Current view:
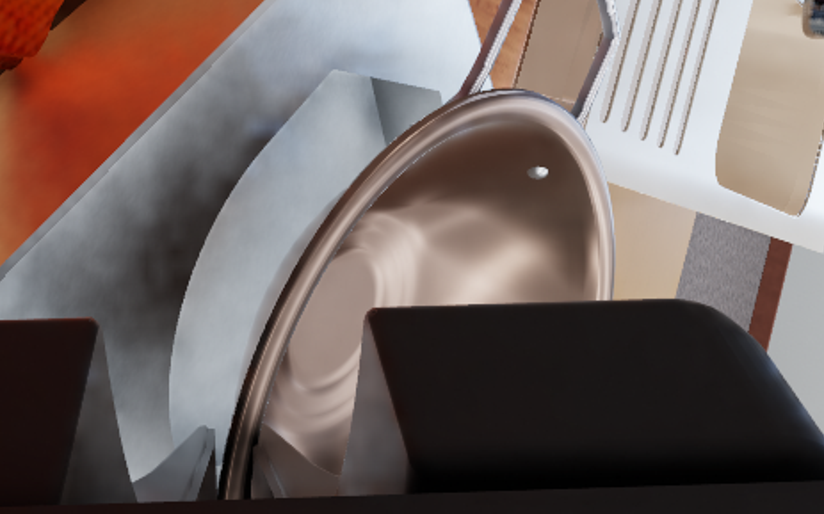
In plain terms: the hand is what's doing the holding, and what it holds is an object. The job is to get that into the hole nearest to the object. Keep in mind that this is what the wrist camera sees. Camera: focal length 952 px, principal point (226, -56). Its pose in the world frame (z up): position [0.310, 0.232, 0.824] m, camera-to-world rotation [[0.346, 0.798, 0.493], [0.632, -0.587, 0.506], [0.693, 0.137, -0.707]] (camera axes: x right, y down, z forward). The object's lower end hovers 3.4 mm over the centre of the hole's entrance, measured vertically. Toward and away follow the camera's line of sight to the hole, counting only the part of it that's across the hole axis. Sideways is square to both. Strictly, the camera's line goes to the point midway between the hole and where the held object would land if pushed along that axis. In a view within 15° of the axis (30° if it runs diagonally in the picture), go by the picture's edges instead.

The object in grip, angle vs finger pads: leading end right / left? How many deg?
left, 39°

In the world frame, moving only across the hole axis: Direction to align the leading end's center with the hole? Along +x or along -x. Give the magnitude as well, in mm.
+x, 2.2 mm

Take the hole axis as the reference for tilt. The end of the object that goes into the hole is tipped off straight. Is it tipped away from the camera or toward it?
away

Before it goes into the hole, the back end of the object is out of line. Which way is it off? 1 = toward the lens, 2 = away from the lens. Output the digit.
1

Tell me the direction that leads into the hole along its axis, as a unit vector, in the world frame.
[0.00, 0.00, -1.00]

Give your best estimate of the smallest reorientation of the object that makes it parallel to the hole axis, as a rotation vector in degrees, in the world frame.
[-3, 3, 0]

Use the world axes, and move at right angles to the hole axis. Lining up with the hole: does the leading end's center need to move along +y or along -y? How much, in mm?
+y, 5.1 mm

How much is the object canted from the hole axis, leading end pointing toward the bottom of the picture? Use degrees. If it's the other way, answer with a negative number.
-1

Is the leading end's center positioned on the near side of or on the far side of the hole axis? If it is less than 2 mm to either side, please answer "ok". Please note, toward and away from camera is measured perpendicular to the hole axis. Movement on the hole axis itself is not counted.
near side

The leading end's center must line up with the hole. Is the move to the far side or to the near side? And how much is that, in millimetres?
far side, 4.0 mm
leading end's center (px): (330, 317)
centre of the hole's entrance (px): (335, 296)
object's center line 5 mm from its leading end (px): (349, 328)
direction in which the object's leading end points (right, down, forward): [-0.64, -0.12, 0.75]
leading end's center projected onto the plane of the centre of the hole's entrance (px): (316, 310)
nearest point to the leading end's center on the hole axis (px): (348, 303)
